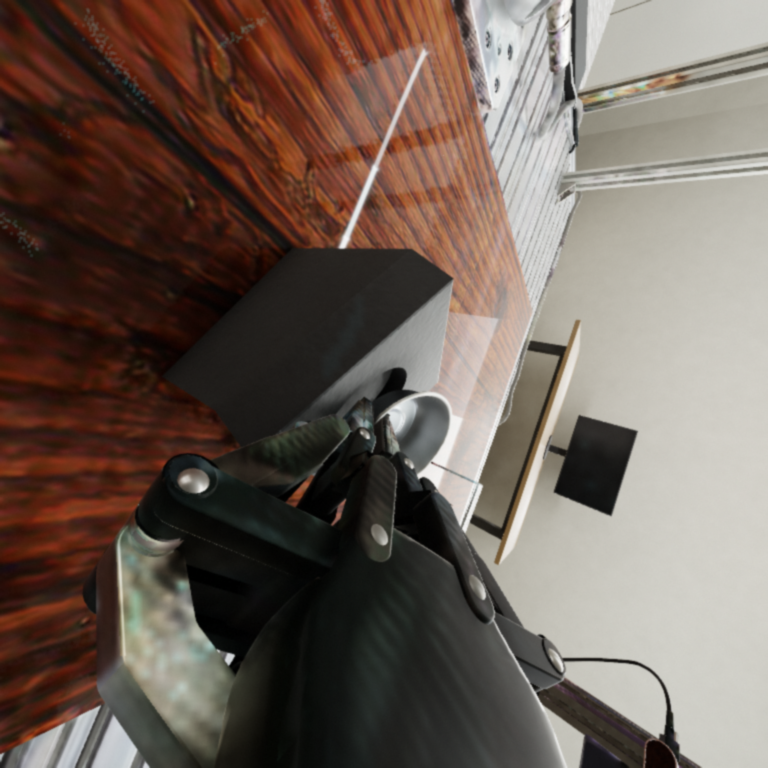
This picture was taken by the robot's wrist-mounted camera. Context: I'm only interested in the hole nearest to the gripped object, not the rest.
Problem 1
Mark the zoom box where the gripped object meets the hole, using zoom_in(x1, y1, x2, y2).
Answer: zoom_in(280, 310, 450, 480)
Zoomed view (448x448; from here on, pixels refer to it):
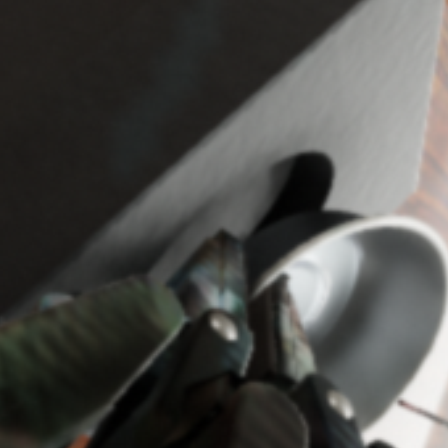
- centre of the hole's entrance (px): (230, 263)

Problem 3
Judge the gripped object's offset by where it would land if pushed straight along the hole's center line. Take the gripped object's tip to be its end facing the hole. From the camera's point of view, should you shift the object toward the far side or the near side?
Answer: The near side
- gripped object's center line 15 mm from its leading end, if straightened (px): (319, 350)
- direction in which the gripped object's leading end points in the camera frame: [-0.55, -0.49, 0.68]
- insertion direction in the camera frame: [-0.68, -0.65, 0.34]
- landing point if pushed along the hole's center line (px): (243, 271)
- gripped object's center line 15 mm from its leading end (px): (312, 343)
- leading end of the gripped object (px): (276, 306)

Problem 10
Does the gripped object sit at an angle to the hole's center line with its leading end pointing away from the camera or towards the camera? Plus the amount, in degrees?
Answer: 23° away
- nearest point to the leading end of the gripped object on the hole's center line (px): (266, 299)
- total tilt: 23°
